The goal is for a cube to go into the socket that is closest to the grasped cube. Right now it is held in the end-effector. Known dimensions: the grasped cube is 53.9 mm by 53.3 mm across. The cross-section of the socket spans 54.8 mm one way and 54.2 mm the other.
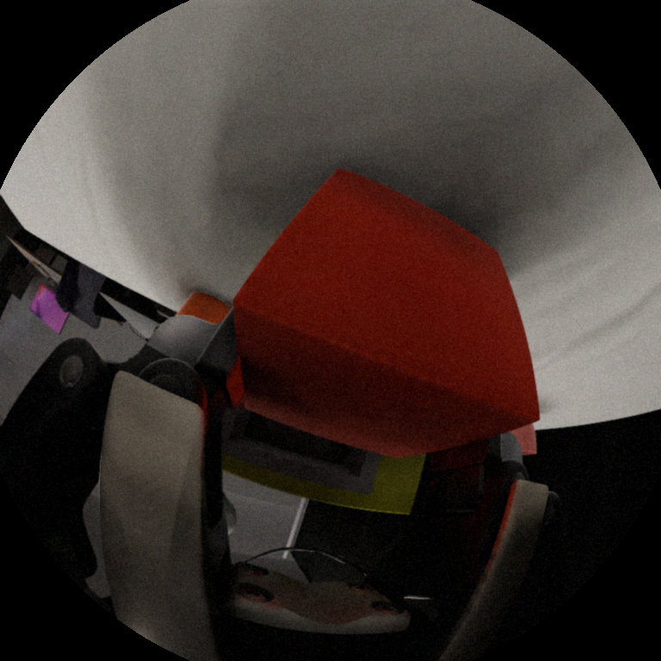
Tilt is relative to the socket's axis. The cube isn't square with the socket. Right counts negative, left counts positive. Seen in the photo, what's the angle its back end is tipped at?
-7°
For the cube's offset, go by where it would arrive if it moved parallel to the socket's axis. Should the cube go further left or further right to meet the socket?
left
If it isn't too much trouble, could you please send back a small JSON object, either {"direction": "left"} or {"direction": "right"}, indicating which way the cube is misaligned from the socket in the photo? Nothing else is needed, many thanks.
{"direction": "right"}
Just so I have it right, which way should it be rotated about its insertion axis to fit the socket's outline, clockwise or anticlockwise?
Anticlockwise
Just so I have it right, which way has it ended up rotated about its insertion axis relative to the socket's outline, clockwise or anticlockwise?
Clockwise
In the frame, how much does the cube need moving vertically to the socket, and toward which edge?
9.5 mm, toward the bottom edge
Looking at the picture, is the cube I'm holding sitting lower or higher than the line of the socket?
higher
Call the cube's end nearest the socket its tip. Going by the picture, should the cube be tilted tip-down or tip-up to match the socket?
tip-up
